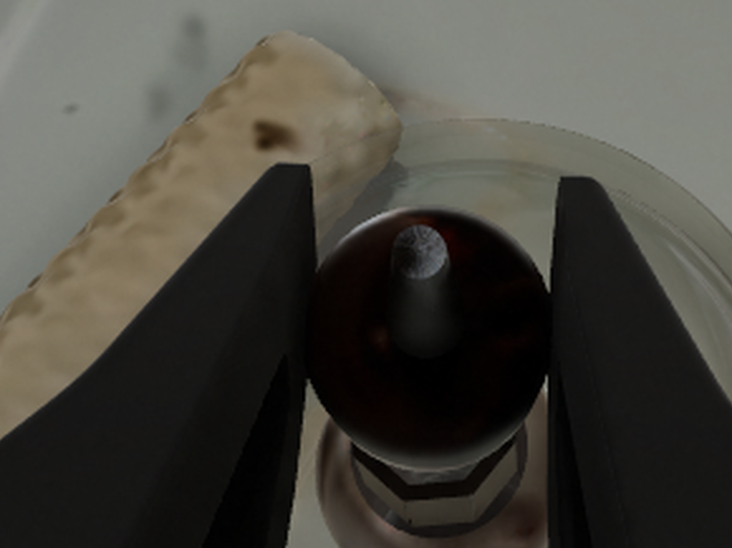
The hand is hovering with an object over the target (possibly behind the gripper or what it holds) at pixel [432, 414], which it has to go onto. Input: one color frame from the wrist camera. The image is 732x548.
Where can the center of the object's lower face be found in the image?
(430, 353)
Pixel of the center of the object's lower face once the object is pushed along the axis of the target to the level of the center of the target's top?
(434, 370)
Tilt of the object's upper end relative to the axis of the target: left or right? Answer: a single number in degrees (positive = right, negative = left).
1
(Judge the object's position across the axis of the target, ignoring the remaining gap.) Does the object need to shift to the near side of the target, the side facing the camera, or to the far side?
near
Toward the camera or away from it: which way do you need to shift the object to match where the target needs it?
Toward
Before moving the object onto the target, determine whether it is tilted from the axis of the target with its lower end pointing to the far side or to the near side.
Far side
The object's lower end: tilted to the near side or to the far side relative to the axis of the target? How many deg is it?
Far side, 11 deg
